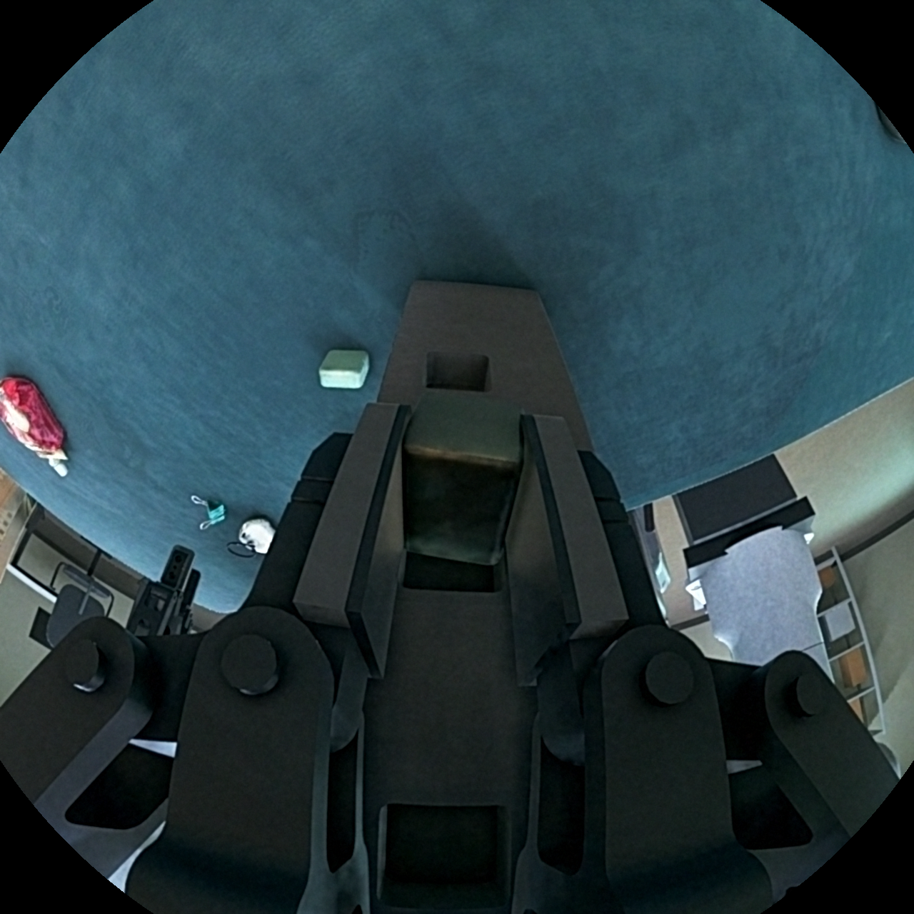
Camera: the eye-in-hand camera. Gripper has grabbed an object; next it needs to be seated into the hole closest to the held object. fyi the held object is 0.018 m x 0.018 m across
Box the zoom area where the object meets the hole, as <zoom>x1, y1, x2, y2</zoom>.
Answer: <zoom>320, 300, 610, 590</zoom>
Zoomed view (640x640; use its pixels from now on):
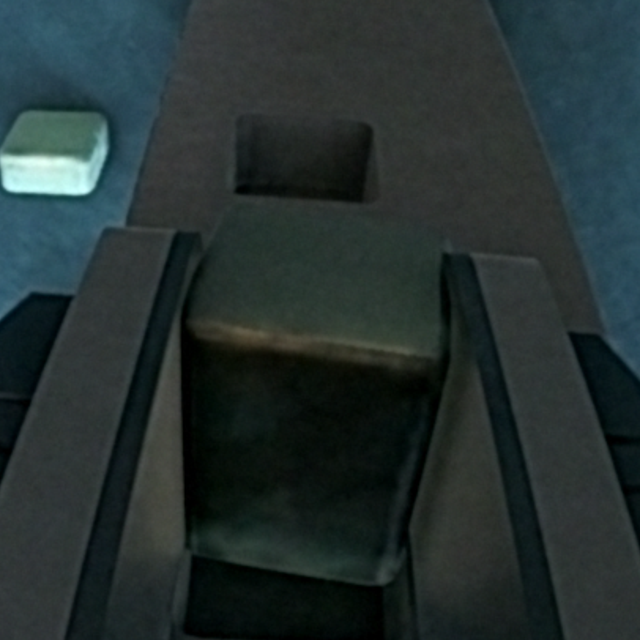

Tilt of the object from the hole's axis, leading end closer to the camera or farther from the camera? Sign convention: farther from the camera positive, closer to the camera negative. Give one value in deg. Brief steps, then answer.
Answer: Leading end at [299, 495]
20 mm back along its center line: [321, 302]
If it were straight, that would be at [320, 338]
The difference has a component of 39.6 px farther from the camera
At about 10.26 px/mm, that's 39.6 / 10.26 = 3.9 mm
Its tail end leans asin(3.9 / 20) = 11° that way, so its leading end points closer to the camera
Answer: -11

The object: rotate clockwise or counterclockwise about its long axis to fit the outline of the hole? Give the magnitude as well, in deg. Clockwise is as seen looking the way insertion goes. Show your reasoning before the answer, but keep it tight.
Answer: Across its leading end, its midline runs from [197, 478] to [402, 511]
Matched to the hole, that would run from [195, 488] to [402, 500]
So it's rolled about 8° clockwise
Answer: Counterclockwise, 8°

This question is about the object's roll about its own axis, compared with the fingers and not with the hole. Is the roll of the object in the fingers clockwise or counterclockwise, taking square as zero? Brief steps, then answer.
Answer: Across its leading end, its midline runs from [197, 478] to [402, 511]
Square in the fingers, that would run from [195, 487] to [402, 501]
So it's rolled about 7° clockwise
Answer: Clockwise

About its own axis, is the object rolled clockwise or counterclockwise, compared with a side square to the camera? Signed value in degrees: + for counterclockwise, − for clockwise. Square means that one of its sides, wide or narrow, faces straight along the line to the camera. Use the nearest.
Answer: -4

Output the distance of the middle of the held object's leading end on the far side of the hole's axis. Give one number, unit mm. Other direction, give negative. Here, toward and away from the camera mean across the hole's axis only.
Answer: +0.1
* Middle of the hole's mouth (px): [293, 539]
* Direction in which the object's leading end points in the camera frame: [-0.08, 0.80, 0.59]
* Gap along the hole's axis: 7.7 mm
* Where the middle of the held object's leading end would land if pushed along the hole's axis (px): [293, 538]
